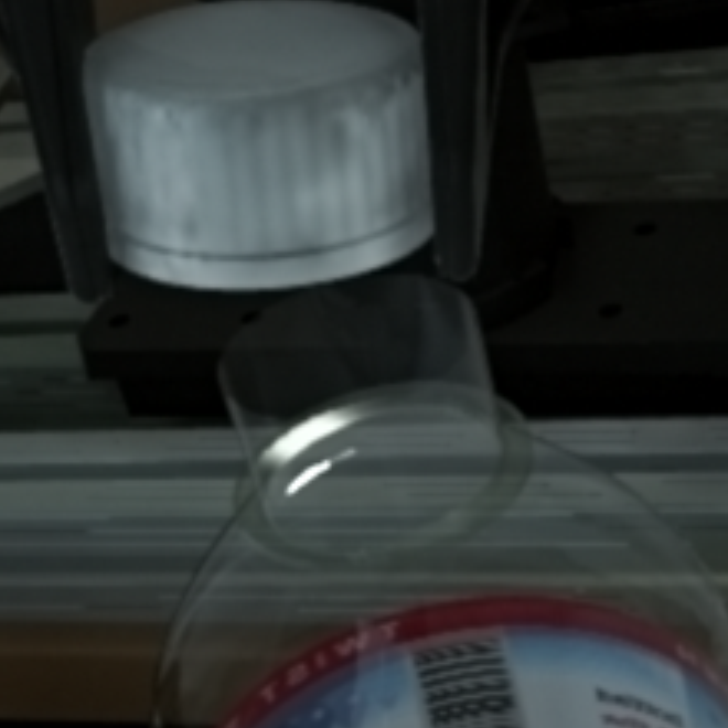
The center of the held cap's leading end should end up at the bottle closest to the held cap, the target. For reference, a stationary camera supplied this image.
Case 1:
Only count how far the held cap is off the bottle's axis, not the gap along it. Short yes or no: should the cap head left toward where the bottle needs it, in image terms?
No
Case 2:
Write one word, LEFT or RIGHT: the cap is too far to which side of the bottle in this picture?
LEFT
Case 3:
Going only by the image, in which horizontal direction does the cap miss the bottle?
Leftward
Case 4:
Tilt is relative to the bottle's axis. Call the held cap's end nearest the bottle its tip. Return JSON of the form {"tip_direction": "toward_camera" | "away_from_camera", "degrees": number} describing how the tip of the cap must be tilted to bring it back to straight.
{"tip_direction": "away_from_camera", "degrees": 5}
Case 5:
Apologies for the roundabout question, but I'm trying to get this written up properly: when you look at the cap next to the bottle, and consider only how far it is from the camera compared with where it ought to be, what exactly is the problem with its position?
It's too close to the camera
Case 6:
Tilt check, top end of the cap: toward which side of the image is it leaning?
Right
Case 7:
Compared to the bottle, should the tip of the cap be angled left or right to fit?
Right.
